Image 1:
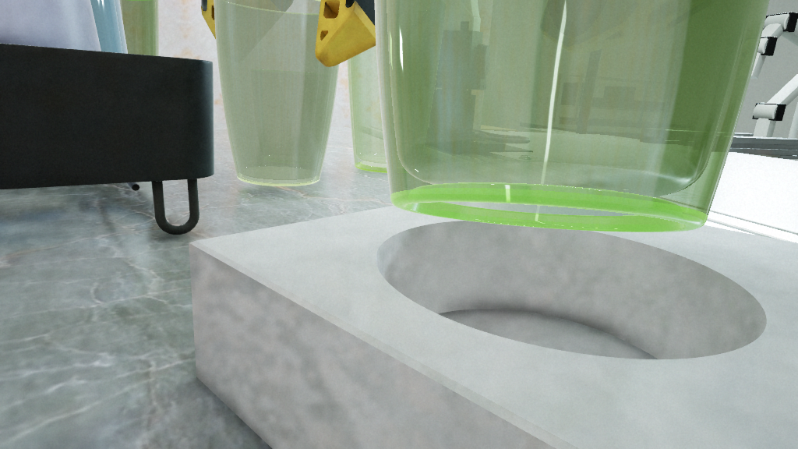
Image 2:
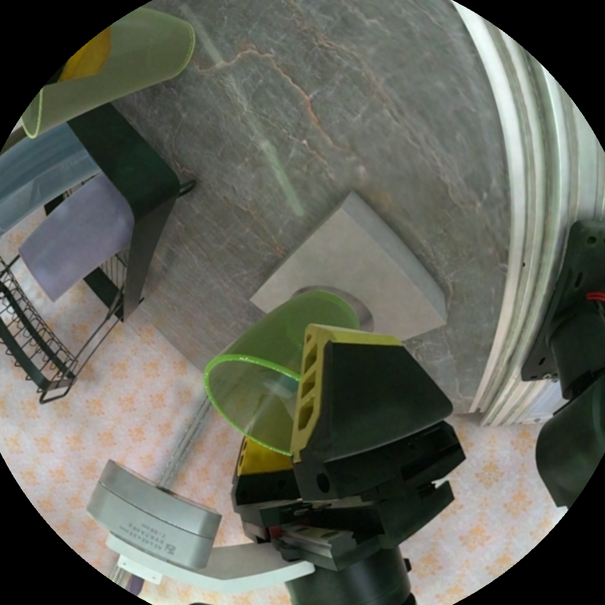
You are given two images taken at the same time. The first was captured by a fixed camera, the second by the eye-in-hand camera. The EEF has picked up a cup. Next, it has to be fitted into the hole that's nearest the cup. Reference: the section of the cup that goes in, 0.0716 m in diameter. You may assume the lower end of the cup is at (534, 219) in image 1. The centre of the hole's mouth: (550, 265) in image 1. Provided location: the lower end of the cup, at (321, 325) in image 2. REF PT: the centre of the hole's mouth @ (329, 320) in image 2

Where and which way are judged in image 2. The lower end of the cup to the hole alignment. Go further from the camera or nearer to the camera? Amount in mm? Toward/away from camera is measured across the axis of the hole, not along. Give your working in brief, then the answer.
Image 2: leading end at (321, 325), hole at (329, 320)
Image 1: leading end at (534, 219), hole at (550, 265)
Let g be the gap along the axis, d the offset away from image 2's camera, and s the offset to the right in image 2
s ≈ -4.5 mm
In image 2 it looks 6.2 mm out along the axis: 0.79 g + 0.61 d + 0.01 s = 6.2
In image 1 it looks 9.0 mm out along the axis: 0.95 g - 0.31 d + 0.02 s = 9.0
Solving: g = 9.1 mm, d = -1.5 mm
=> 1.5 mm further
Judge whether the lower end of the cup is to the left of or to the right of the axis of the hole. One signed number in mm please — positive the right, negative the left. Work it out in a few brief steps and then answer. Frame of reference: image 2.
Leading end at (321, 325), hole at (329, 320)
Gap along the axis ≈ 9.1 mm
Pushed straight in, it lands at (324, 316)
Its miss has a component of 5.6 px to the left
Scale that way ≈ 1.22 px/mm
Offset = 5.6 / 1.22 = 4.6 mm
=> -4.6
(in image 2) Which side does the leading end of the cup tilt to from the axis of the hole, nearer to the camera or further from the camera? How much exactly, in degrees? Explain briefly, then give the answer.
If it were straight, the cup would be seen about 54° from end-on
It's seen about 37° from end-on
Its back end leans 54 - 37 = 17° nearer to the camera, so its leading end points further from the camera
=> 17° further
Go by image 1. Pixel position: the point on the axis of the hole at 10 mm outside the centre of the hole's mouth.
(557, 219)
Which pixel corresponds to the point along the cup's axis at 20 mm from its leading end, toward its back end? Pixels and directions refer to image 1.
(541, 126)
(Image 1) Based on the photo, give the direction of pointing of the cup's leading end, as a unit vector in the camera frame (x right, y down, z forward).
[-0.09, 1.00, -0.04]
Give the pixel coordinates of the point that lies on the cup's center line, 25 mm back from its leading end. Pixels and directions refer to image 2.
(311, 344)
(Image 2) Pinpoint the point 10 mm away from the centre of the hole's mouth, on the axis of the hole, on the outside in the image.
(326, 329)
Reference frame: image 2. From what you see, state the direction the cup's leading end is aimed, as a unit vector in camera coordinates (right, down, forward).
[0.35, -0.45, 0.82]
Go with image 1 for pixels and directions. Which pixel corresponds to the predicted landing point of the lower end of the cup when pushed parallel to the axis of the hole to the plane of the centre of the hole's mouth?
(528, 260)
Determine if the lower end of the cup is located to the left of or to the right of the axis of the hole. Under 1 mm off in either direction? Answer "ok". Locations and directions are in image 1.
left
